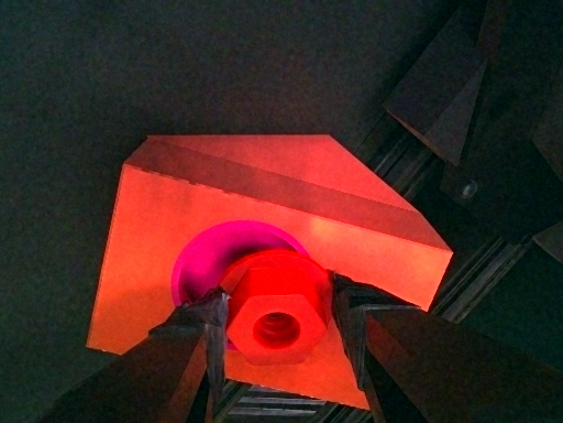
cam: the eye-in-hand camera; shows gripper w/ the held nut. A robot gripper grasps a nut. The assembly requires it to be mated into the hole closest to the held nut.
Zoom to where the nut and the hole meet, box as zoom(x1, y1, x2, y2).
zoom(80, 93, 410, 423)
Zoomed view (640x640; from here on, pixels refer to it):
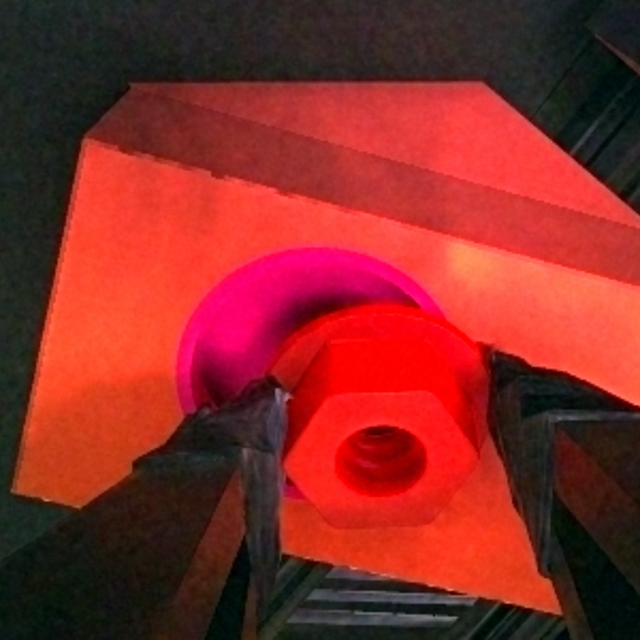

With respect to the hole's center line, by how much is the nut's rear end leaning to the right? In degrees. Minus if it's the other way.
1.2

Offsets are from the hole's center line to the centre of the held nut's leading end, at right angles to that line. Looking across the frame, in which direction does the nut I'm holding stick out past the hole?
To the right.

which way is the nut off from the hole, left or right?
right
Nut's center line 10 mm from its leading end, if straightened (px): [378, 436]
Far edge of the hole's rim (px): [319, 488]
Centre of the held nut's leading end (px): [376, 400]

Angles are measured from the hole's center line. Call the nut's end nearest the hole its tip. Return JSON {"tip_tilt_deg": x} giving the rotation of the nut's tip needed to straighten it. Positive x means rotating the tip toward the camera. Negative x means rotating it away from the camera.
{"tip_tilt_deg": -8.6}

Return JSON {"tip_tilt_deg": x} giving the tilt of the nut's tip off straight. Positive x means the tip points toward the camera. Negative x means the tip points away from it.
{"tip_tilt_deg": 8.6}
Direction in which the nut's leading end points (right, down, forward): [-0.05, -0.48, 0.88]
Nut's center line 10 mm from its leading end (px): [379, 445]
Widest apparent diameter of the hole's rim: 255 px
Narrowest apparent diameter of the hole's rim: 226 px
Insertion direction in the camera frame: [-0.04, -0.34, 0.94]
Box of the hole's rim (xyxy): [190, 261, 445, 488]
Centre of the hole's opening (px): [319, 379]
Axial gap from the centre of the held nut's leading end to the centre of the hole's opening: 3.5 mm
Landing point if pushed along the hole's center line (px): [376, 388]

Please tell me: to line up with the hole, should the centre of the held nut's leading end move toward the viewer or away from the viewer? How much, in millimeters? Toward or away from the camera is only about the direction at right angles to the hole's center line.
1.5 mm toward

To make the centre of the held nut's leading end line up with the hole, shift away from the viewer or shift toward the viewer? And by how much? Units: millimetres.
1.5 mm toward
